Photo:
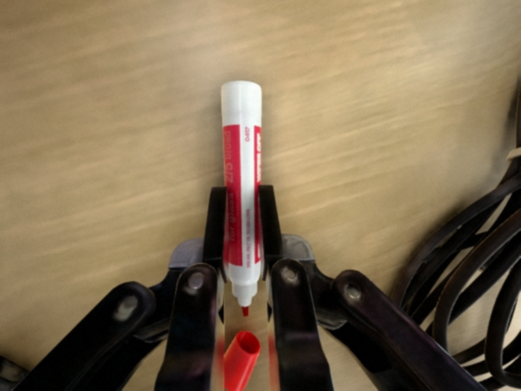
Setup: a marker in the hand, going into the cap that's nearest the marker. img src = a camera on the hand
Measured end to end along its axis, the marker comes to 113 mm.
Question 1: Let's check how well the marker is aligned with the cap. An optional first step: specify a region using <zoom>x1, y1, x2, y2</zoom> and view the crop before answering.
<zoom>200, 251, 340, 391</zoom>
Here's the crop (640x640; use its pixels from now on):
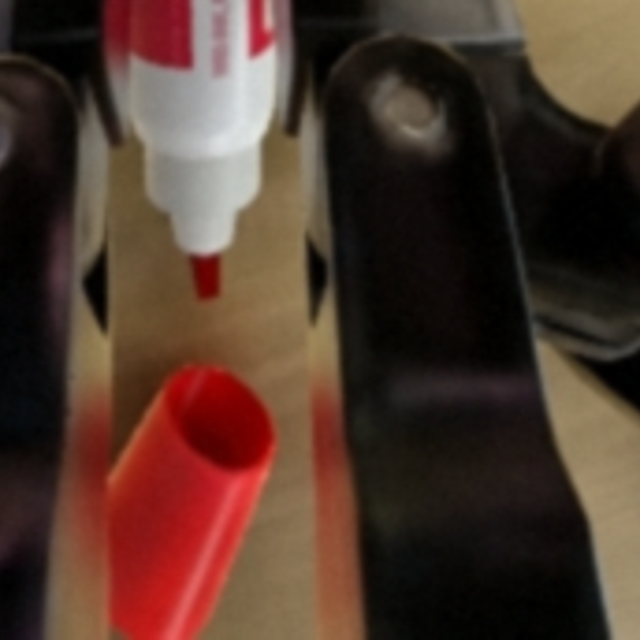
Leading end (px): (206, 292)
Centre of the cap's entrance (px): (219, 417)
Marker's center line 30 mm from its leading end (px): (202, 46)
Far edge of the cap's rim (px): (235, 380)
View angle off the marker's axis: 52°
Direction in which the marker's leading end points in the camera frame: [0.01, 0.99, 0.14]
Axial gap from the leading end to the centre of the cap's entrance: 19 mm
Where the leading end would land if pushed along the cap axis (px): (143, 426)

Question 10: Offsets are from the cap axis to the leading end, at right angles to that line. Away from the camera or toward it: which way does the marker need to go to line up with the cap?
away

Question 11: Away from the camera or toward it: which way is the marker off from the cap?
toward

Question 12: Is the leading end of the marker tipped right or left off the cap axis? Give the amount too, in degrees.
Right, 23°

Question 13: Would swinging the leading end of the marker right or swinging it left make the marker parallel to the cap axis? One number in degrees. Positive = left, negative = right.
+23

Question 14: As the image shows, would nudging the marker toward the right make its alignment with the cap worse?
No

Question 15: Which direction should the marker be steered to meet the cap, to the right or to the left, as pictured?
It should be steered to the right.

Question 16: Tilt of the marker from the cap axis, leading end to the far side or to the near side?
Far side

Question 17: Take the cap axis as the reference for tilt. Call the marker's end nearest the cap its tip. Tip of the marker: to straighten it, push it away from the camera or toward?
Toward
